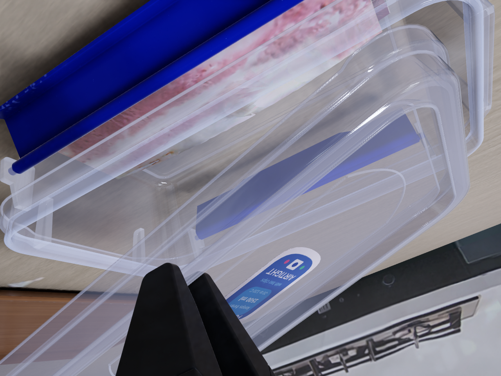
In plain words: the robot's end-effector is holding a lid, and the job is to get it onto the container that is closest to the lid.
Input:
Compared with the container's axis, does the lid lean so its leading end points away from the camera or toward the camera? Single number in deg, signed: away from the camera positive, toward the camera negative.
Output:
+5.9
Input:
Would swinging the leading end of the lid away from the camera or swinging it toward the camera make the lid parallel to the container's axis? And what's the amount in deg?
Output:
Toward, 5.9°
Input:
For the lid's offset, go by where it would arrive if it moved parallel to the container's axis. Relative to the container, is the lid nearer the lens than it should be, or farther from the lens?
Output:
Farther
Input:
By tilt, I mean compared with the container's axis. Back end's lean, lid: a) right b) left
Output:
a
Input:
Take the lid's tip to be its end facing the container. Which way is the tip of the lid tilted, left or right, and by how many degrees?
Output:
Left, 14.5 degrees
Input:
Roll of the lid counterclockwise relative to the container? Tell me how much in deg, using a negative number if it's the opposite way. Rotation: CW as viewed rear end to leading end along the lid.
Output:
+0.4
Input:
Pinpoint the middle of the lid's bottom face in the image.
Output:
(249, 267)
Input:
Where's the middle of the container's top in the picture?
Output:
(261, 194)
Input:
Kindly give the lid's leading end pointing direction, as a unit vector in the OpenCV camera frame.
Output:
[-0.47, -0.72, 0.51]
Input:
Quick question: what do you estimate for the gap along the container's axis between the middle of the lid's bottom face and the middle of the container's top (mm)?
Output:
30.4 mm
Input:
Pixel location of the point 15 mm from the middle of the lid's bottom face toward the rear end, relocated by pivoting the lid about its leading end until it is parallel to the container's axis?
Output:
(257, 300)
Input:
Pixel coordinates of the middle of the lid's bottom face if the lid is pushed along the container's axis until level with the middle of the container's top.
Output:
(234, 207)
